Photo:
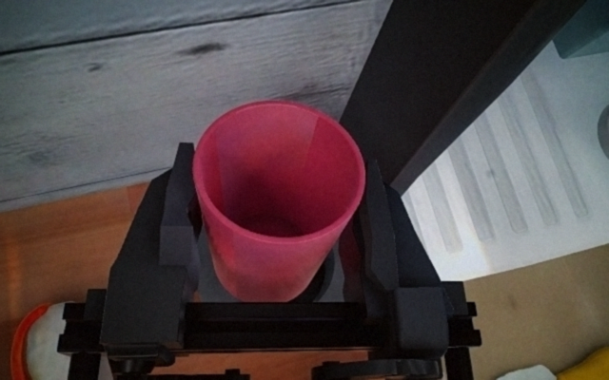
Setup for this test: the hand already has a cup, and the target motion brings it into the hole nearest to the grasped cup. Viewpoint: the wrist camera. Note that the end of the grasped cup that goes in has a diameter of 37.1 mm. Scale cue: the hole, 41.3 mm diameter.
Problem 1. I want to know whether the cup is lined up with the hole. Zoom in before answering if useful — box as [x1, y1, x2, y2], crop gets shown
[120, 90, 410, 380]
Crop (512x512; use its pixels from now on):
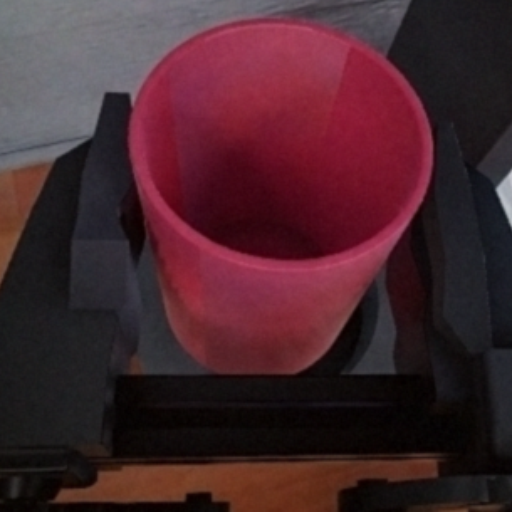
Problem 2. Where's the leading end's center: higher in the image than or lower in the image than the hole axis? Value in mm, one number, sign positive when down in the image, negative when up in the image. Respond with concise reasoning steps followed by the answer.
Leading end at [256, 296], hole at [285, 301]
Gap along the axis ≈ 24.9 mm
Pushed straight in, it lands at [252, 311]
Its miss has a component of 10.9 px down in the image
Scale that way ≈ 4.63 px/mm
Offset = 10.9 / 4.63 = 2.4 mm
=> 2.4
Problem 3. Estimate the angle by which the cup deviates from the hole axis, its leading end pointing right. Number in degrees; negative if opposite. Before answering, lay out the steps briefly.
Leading end at [256, 296]
50 mm back along its center line: [281, 151]
If it were straight, that would be at [269, 245]
The difference has a component of 11.2 px right
At about 7.33 px/mm, that's 11.2 / 7.33 = 1.5 mm
Its back end leans asin(1.5 / 50) = 2° that way, so its leading end points left
=> -2
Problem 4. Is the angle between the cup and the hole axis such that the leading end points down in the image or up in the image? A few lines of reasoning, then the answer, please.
Leading end at [256, 296]
50 mm back along its center line: [281, 151]
If it were straight, that would be at [269, 245]
The difference has a component of 98.3 px up in the image
At about 7.1 px/mm, that's 98.3 / 7.1 = 13.8 mm
Its back end leans asin(13.8 / 50) = 16° that way, so its leading end points down in the image
=> Down
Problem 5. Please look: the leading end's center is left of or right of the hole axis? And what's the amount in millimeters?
7.0 mm left
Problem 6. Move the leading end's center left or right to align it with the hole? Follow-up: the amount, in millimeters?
7.0 mm right
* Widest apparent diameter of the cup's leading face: 181 px
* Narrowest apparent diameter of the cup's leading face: 166 px
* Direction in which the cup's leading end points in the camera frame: [-0.14, 0.52, 0.84]
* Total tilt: 16°
